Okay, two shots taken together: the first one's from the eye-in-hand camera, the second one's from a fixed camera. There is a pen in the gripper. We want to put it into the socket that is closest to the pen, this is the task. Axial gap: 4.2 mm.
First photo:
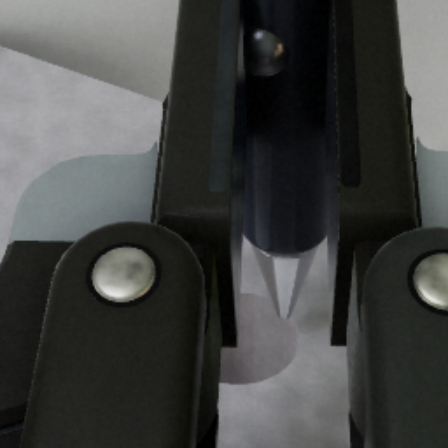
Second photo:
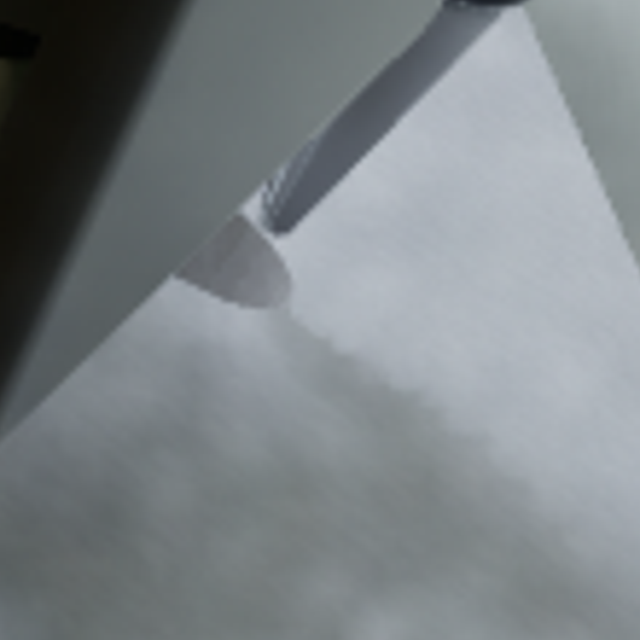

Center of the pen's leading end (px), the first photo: (284, 315)
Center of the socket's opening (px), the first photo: (238, 336)
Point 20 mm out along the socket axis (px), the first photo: (235, 234)
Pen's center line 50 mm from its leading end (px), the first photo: (286, 42)
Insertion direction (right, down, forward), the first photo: [0.05, 0.81, 0.59]
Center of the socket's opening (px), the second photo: (168, 212)
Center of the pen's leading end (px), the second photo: (271, 229)
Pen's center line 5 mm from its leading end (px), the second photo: (311, 161)
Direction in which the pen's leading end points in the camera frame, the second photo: [-0.45, 0.77, 0.45]
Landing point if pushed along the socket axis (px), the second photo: (231, 284)
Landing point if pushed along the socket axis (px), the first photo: (284, 335)

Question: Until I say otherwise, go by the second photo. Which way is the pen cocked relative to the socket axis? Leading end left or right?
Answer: Right

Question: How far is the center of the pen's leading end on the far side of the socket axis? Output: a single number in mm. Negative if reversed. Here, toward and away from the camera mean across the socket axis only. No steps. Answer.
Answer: -4

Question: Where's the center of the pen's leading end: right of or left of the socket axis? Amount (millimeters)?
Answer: Right, 6 mm

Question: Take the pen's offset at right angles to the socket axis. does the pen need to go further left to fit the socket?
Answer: yes

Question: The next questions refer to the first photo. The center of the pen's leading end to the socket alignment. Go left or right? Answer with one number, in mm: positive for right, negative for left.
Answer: -7

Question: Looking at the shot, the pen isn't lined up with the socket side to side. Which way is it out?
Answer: Right
